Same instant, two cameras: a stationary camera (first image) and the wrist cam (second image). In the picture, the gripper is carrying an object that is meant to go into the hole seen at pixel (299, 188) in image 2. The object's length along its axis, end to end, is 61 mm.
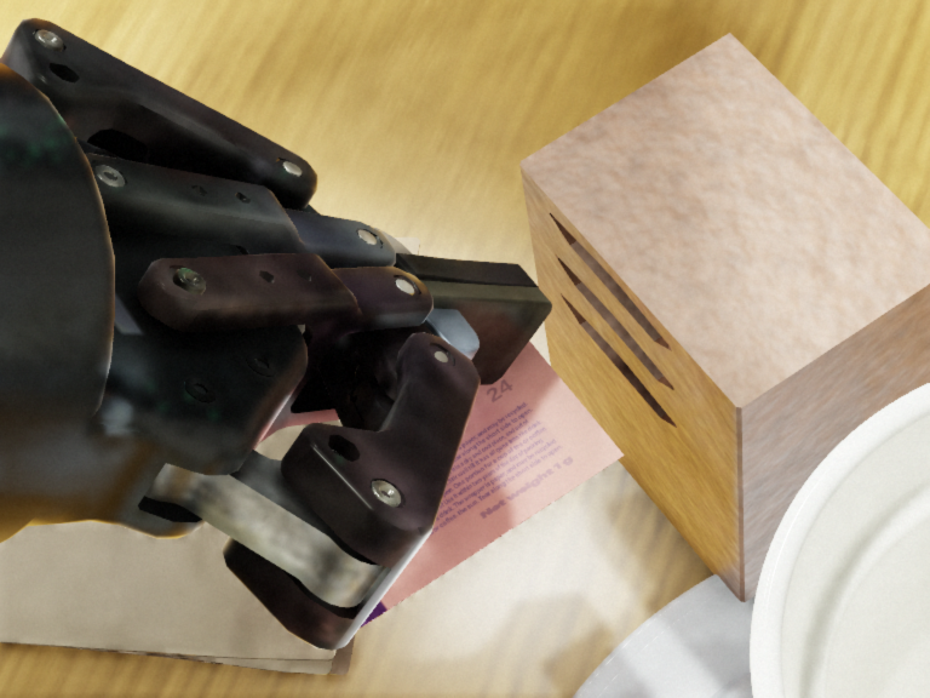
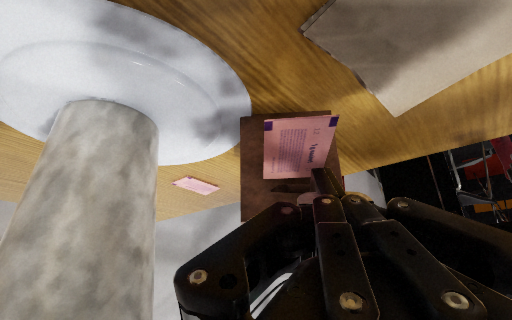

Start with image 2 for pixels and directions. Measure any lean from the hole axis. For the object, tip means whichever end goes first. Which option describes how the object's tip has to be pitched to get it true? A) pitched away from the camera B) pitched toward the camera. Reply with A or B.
A

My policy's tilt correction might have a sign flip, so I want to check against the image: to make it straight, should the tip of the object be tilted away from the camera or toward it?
The tip should be tilted away from the camera.

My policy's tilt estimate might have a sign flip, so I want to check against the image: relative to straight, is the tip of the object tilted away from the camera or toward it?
The tip is tilted toward the camera.

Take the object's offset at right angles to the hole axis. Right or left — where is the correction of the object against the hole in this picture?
Right

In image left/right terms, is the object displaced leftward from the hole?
Yes

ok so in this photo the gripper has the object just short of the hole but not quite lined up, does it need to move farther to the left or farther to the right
farther to the right
